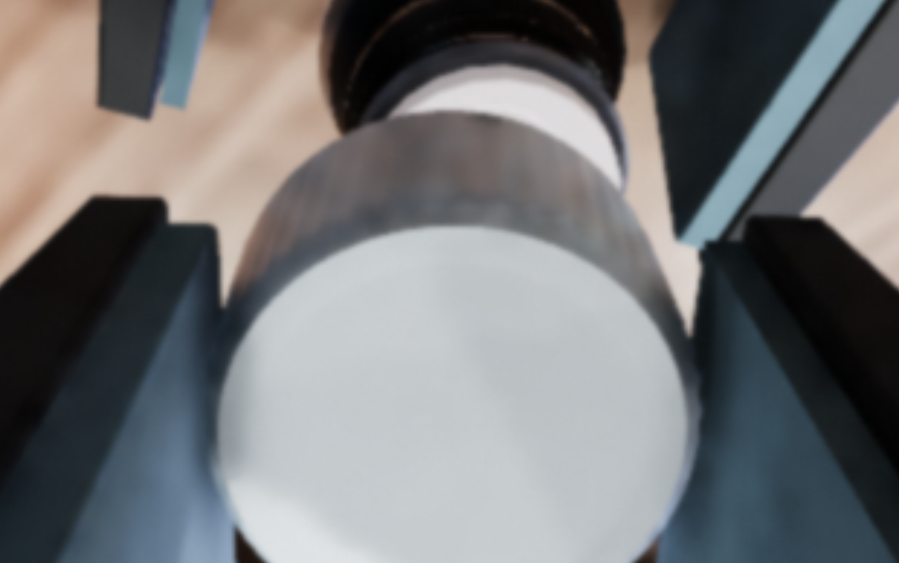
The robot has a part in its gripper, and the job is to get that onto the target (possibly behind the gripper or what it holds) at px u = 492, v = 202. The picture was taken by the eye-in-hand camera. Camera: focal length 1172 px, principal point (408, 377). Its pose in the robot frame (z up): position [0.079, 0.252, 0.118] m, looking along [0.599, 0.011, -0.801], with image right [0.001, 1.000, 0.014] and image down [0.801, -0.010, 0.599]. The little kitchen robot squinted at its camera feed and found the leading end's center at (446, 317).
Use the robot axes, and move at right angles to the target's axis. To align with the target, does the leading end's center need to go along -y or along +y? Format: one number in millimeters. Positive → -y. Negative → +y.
-3.2
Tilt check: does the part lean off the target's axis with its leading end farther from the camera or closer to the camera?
farther
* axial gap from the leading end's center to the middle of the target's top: 5.7 mm
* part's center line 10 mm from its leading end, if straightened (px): (452, 414)
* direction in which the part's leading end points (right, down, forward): [0.01, -0.47, 0.88]
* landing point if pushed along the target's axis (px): (442, 271)
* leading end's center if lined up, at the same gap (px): (498, 246)
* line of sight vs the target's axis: 29°
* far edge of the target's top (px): (501, 310)
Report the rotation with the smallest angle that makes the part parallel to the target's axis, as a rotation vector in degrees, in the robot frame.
[-1, 9, 0]
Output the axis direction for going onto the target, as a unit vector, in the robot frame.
[0.00, 0.00, -1.00]
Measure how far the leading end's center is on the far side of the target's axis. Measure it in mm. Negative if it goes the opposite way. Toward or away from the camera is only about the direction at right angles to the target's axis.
+4.8
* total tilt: 9°
